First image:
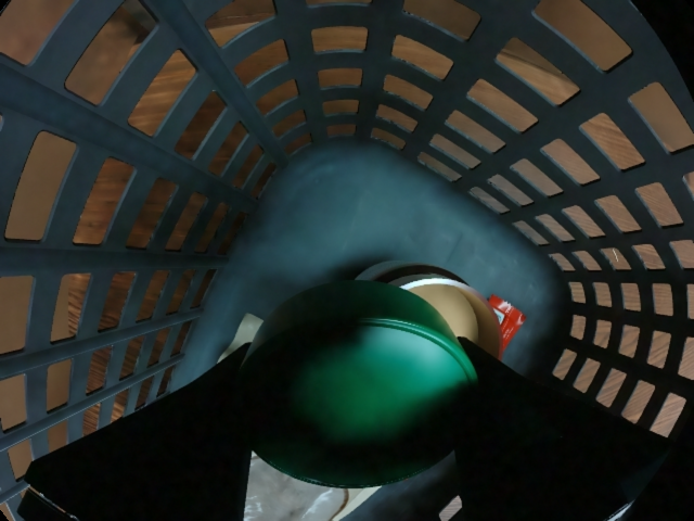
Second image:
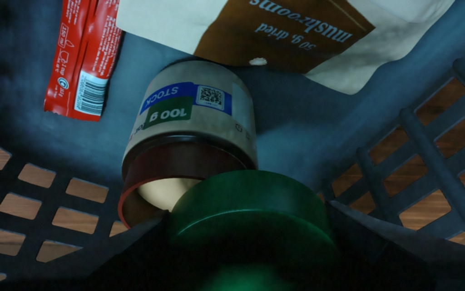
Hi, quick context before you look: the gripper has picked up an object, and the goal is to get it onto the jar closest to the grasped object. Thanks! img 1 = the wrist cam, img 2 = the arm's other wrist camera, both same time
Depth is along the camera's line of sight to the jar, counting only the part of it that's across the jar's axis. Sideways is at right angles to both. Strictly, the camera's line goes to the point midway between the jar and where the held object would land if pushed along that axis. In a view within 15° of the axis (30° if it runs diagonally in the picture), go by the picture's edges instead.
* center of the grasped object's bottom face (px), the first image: (354, 380)
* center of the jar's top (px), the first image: (431, 360)
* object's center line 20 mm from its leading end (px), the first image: (357, 426)
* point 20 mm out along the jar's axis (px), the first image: (450, 384)
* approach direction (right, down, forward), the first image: [-0.01, -0.04, 1.00]
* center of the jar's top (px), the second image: (185, 218)
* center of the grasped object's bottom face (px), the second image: (249, 235)
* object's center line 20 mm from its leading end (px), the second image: (250, 277)
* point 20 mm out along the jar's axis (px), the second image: (180, 261)
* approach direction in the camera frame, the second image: [0.01, -0.70, 0.71]
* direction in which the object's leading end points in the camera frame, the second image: [0.02, -0.52, 0.86]
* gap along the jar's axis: 10.4 mm
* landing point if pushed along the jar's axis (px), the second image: (248, 214)
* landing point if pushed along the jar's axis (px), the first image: (353, 367)
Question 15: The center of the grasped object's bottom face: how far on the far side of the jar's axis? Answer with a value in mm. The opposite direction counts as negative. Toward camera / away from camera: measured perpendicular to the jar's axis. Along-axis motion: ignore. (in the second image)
-4.9
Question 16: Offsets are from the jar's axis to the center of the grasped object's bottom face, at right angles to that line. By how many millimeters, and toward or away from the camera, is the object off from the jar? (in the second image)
4.9 mm toward the camera.
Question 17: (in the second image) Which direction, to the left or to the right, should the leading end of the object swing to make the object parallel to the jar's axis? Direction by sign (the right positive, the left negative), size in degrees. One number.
-2
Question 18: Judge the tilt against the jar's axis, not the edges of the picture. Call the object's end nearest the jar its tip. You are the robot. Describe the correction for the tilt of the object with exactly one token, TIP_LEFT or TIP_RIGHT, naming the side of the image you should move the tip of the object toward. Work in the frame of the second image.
TIP_LEFT
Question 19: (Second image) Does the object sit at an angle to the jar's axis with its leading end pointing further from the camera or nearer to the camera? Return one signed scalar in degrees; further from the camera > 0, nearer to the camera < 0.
13
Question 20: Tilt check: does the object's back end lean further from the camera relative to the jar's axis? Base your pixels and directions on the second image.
no
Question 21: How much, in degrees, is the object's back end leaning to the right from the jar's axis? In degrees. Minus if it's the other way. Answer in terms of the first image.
-5
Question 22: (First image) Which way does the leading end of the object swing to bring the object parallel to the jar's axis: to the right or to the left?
left
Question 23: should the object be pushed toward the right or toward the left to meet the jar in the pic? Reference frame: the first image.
toward the right
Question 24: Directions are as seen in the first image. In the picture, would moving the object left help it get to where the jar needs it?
No
